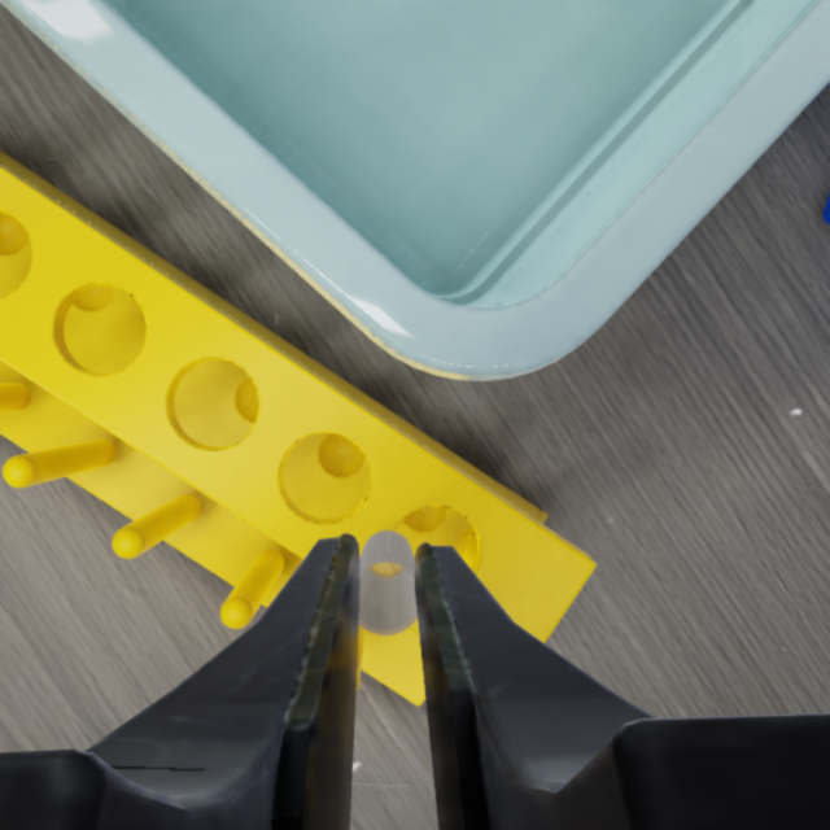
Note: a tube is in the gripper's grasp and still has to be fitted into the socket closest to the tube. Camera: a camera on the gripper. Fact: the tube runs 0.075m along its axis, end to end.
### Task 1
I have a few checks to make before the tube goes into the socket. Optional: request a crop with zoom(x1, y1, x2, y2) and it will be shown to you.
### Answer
zoom(260, 390, 560, 690)
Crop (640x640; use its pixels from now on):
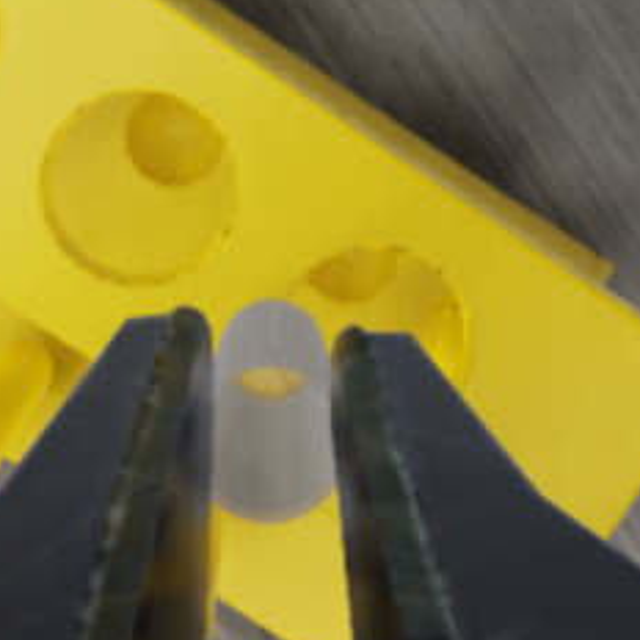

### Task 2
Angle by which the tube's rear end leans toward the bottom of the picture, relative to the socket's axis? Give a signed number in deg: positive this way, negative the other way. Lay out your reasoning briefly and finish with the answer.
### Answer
Leading end at x=272, y=348
50 mm back along its center line: x=270, y=400
If it were straight, that would be at x=271, y=453
The difference has a component of 52.6 px toward the top of the picture
At about 11.68 px/mm, that's 52.6 / 11.68 = 4.5 mm
Its rear end leans asin(4.5 / 50) = 5° that way, so its leading end points toward the bottom of the picture
Answer: -5

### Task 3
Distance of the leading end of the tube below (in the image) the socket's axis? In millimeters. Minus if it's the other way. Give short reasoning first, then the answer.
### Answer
Leading end at x=272, y=348, socket at x=375, y=344
Gap along the axis ≈ 3.9 mm
Pushed straight in, it lands at x=272, y=341
Its miss has a component of 2.6 px toward the top of the picture
Scale that way ≈ 8.86 px/mm
Offset = 2.6 / 8.86 = 0.3 mm
Answer: -0.3

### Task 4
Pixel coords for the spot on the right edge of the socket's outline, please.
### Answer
x=471, y=343

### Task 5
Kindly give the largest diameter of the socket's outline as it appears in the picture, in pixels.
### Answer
193

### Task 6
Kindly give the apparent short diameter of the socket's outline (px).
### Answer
190

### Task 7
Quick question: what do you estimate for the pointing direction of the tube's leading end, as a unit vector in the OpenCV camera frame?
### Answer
[-0.03, 0.06, 1.00]

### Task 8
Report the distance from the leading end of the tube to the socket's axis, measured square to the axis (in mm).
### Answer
11.6
